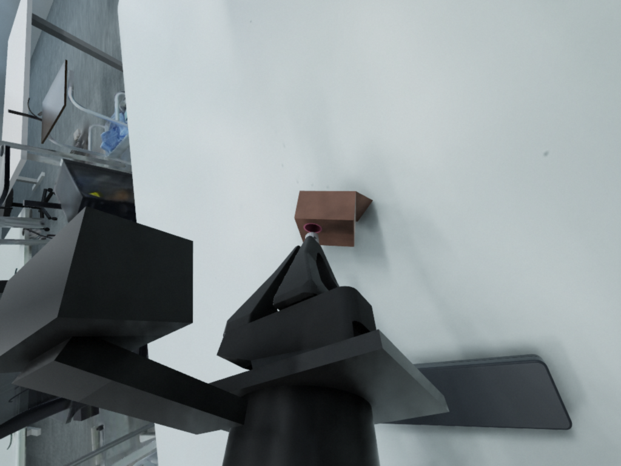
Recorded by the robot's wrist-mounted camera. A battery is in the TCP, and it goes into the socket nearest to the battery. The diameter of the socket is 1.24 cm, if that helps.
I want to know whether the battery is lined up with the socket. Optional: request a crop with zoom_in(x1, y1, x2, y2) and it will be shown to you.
zoom_in(260, 190, 360, 290)
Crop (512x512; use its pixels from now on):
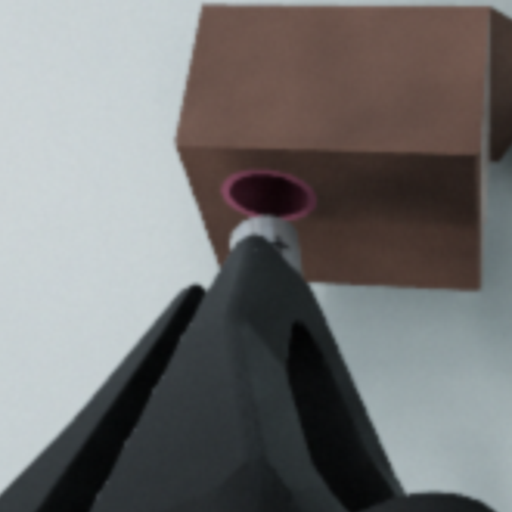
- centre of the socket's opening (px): [268, 196]
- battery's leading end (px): [263, 233]
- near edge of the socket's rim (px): [272, 175]
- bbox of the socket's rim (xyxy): [229, 174, 308, 216]
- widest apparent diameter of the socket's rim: 79 px
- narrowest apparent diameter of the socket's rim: 41 px
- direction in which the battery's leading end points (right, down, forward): [-0.07, -0.73, 0.68]
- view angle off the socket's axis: 59°
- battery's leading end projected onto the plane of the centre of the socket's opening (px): [269, 195]
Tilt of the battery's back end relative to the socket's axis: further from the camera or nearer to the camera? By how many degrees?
nearer, 14°
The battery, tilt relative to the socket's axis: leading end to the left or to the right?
left
